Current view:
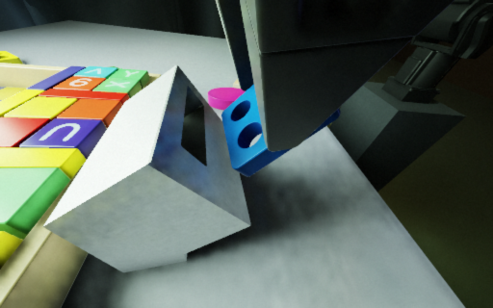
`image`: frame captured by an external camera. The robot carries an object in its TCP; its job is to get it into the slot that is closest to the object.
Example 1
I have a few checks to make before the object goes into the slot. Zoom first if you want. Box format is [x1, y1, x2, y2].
[130, 50, 330, 250]
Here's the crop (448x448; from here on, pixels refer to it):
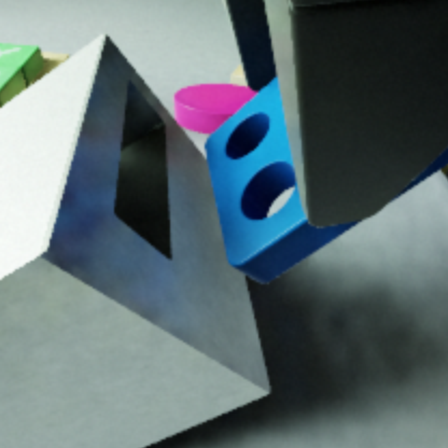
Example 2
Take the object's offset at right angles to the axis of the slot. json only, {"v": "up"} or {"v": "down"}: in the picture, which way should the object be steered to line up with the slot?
{"v": "up"}
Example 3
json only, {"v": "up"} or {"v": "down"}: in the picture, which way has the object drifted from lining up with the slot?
{"v": "down"}
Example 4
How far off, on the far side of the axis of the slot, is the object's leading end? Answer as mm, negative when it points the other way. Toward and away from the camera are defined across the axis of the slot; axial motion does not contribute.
5.4
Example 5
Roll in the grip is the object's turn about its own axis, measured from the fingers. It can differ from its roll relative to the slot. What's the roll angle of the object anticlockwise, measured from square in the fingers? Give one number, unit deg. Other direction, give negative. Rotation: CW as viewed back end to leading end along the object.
0
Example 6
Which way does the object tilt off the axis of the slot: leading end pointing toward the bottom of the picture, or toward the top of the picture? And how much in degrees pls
down, 9°
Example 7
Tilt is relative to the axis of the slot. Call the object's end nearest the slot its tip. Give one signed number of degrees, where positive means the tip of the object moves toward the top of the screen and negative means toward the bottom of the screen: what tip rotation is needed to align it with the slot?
9
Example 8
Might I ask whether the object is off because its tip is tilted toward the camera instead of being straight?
No
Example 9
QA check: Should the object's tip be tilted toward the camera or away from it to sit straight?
The tip should be tilted 5° toward the camera.
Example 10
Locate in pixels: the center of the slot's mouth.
(146,155)
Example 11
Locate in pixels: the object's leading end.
(226,204)
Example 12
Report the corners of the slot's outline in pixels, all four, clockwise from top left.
(128,78), (165,122), (171,262), (113,214)
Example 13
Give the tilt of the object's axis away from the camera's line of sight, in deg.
70°
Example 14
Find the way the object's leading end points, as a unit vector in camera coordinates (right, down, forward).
[-0.77, 0.55, 0.32]
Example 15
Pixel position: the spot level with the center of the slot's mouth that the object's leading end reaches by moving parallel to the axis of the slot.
(197,220)
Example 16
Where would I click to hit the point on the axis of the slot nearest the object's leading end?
(177,136)
